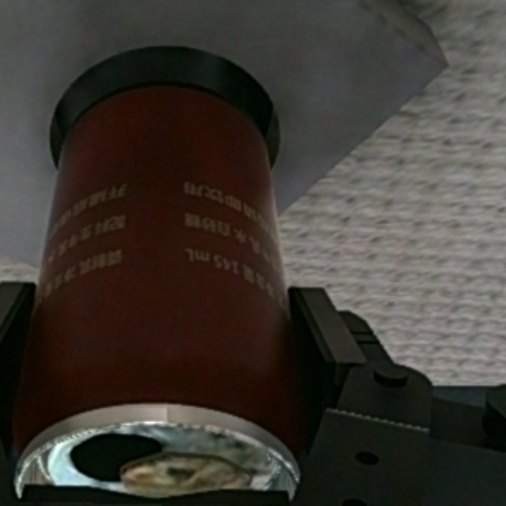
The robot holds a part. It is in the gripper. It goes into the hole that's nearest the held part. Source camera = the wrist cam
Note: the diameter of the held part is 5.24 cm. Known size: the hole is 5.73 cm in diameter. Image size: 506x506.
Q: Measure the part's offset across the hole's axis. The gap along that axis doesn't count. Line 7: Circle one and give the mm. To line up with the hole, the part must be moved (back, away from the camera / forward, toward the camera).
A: Forward, toward the camera, 6 mm
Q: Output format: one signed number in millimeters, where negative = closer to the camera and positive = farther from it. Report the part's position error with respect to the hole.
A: 6
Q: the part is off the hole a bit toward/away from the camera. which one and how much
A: away, 6 mm
